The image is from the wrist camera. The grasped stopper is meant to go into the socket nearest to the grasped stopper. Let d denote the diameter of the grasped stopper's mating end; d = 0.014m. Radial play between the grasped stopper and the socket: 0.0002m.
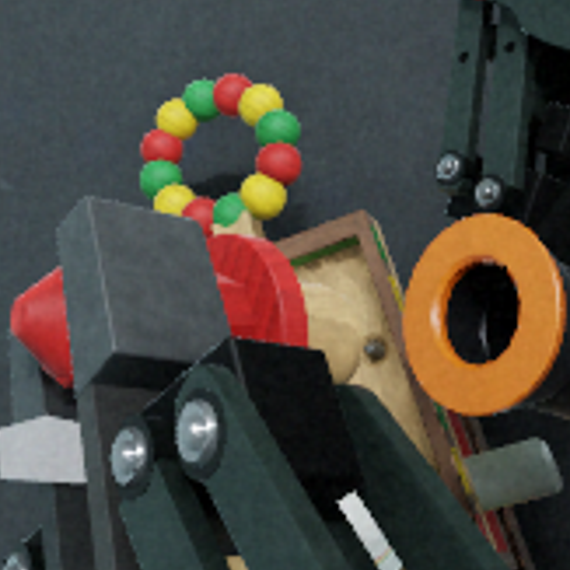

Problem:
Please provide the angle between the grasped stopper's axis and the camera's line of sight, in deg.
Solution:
47
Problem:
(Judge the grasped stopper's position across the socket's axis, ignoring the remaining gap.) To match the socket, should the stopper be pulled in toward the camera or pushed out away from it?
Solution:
Pulled in
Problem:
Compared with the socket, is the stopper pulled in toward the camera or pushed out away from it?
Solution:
Pushed out
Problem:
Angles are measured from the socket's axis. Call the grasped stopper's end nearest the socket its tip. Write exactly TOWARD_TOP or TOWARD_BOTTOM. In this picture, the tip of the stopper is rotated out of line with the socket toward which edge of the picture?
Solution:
TOWARD_TOP
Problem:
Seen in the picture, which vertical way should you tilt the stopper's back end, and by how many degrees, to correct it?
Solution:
Up, 9°
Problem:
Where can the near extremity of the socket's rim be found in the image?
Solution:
(515, 322)
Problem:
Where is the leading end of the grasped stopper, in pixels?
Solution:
(329, 340)
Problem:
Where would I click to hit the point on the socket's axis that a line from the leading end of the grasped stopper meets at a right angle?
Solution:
(358, 271)
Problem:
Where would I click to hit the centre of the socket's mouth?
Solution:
(473, 310)
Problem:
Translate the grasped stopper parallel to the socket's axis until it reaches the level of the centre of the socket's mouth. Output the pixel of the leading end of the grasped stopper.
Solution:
(446, 375)
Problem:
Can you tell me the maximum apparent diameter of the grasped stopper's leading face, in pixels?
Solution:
106
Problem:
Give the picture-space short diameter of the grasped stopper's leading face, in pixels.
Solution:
70
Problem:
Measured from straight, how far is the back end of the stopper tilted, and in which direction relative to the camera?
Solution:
5°, toward the camera
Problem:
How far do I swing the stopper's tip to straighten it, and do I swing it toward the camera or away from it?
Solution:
5°, toward the camera
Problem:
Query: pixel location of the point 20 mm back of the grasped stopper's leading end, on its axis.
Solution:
(206, 330)
